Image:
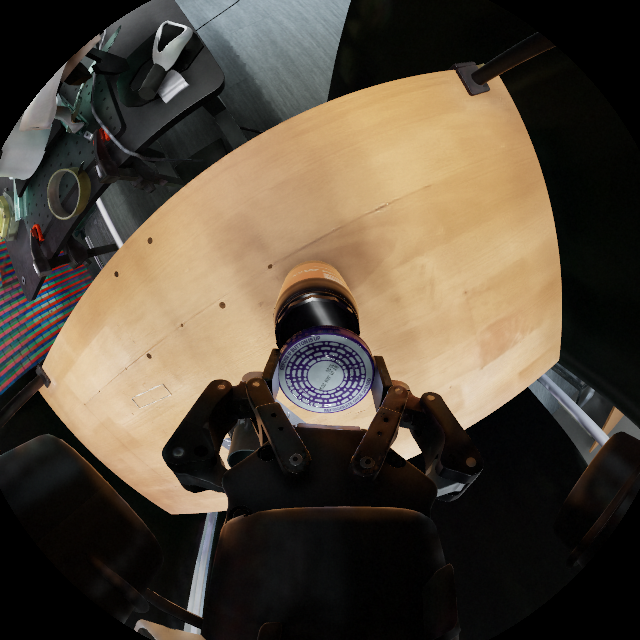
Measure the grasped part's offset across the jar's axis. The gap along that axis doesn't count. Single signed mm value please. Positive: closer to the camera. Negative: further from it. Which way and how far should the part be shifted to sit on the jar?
18.7
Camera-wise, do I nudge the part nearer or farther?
nearer
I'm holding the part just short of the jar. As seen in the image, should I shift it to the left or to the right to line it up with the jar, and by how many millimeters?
To the left, 2.7 mm
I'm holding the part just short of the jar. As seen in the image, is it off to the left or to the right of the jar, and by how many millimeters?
To the right, 2.7 mm
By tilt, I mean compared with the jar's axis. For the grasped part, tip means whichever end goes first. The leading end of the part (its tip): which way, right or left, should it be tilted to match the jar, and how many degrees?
Left, 4°
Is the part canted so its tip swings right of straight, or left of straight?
Right
